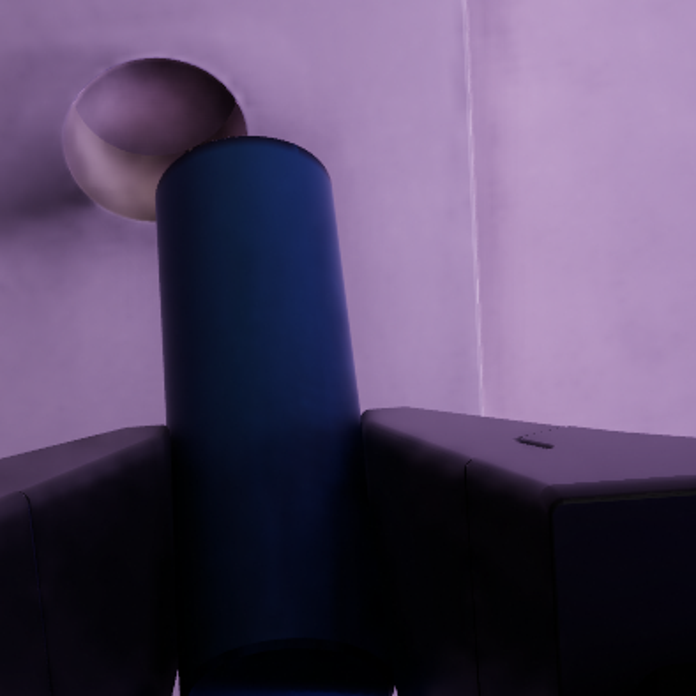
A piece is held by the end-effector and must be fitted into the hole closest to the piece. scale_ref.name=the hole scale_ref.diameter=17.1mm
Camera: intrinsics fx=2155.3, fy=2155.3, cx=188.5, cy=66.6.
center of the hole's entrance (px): (155, 141)
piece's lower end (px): (243, 191)
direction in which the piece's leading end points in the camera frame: [-0.05, -0.71, 0.70]
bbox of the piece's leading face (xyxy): [155, 131, 331, 248]
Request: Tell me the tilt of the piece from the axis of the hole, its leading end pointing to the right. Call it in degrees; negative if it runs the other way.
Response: -0.9
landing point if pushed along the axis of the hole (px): (238, 132)
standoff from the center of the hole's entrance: 11.7 mm
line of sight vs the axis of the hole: 27.3°
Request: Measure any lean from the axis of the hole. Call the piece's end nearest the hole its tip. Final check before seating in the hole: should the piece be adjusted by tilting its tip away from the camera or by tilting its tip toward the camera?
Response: It should be adjusted by tilting its tip 20.3° away from the camera.
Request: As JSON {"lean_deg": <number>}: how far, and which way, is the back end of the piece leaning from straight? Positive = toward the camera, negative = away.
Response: {"lean_deg": -20.3}
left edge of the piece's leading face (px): (154, 196)
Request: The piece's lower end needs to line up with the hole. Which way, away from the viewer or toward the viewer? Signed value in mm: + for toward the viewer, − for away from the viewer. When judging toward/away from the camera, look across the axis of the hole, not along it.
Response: -0.6
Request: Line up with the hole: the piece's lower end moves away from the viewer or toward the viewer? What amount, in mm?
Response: 0.6 mm away
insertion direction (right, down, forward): [-0.02, -0.43, 0.90]
